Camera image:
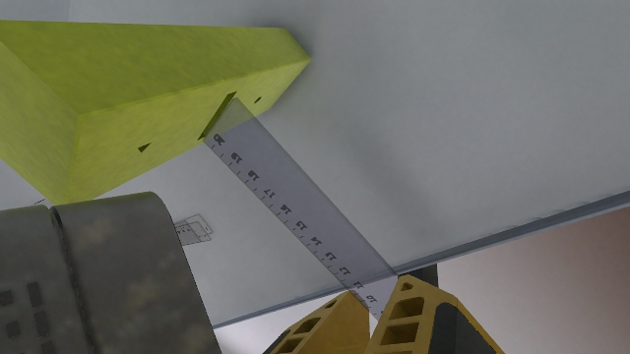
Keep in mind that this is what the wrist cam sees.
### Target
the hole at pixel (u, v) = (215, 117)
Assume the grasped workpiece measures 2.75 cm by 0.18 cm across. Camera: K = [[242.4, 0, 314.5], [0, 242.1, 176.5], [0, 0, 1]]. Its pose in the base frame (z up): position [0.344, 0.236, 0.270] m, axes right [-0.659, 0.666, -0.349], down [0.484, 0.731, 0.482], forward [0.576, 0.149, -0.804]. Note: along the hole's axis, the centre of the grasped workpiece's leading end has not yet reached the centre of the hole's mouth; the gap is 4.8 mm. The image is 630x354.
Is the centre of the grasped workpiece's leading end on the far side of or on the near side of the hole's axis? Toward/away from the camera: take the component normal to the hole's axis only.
Near side
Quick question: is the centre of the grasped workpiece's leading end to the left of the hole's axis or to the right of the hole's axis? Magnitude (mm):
0.1 mm left
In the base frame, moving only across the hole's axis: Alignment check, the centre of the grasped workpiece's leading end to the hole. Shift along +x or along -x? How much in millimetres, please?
8.4 mm +x
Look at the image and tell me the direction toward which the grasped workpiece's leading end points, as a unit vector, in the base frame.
[-0.02, -1.00, 0.01]
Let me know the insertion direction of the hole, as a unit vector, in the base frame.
[0.00, -1.00, 0.00]
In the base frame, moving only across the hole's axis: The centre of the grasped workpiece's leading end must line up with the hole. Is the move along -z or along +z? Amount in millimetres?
9.0 mm -z
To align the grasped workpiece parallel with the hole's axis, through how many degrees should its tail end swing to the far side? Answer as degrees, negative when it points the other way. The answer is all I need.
-1.2
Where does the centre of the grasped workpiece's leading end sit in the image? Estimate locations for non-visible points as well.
(218, 120)
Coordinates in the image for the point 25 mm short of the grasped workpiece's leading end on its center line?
(262, 167)
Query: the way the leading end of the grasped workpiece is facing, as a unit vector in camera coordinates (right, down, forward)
[-0.66, -0.73, -0.17]
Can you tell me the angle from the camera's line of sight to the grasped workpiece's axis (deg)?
76.0
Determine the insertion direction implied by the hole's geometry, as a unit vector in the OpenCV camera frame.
[-0.67, -0.73, -0.15]
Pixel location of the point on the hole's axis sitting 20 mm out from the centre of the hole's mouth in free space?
(248, 151)
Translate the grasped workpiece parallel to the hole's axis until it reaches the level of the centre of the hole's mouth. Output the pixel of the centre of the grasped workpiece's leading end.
(209, 110)
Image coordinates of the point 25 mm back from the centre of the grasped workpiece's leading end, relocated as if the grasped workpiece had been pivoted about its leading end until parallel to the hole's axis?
(262, 167)
